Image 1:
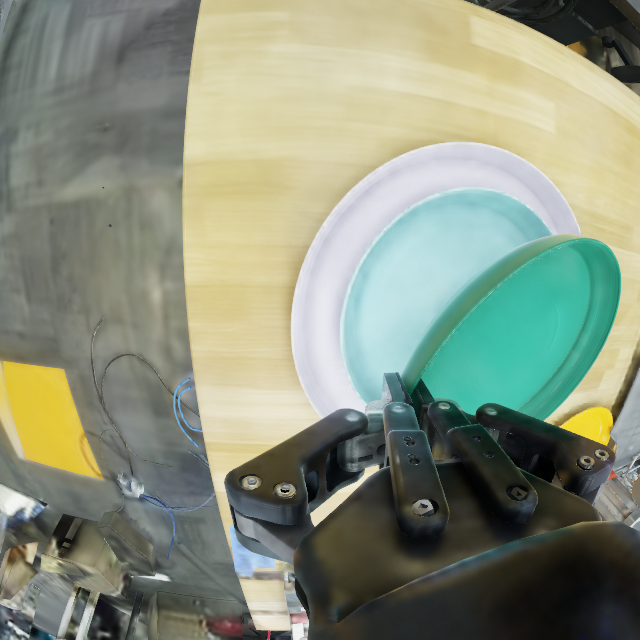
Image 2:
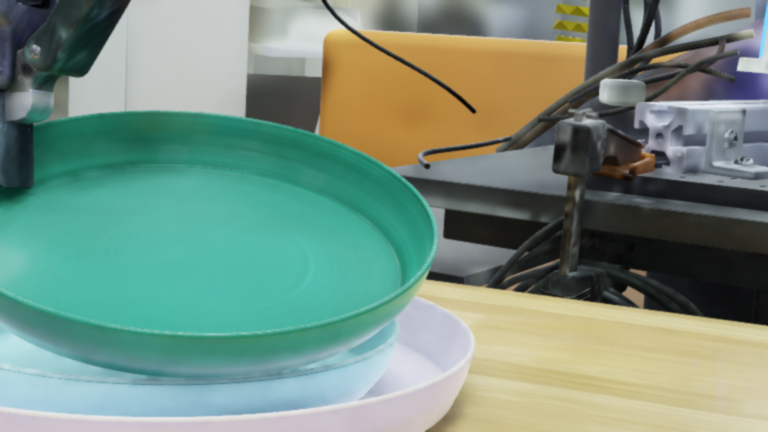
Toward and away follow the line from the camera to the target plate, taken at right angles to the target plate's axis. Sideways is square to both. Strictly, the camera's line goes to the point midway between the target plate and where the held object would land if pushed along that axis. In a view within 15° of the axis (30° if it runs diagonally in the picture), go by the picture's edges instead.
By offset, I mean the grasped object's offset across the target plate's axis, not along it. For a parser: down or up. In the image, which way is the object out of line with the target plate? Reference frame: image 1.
down

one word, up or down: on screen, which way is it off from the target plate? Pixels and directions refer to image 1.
down

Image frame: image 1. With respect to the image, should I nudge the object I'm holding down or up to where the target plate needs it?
up

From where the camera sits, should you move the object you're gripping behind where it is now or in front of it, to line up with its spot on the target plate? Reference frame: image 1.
In front

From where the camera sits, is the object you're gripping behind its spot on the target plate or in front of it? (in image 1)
Behind

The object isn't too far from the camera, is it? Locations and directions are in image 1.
Yes, it is.

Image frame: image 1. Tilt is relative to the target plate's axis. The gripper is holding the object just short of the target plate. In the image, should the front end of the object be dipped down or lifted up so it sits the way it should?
down

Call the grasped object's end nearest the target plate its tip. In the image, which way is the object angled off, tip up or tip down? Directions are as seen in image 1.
Tip up

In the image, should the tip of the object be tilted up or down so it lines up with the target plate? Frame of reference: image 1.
down

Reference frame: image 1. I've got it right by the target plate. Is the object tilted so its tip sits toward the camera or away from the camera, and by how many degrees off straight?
Tip toward the camera, 16°
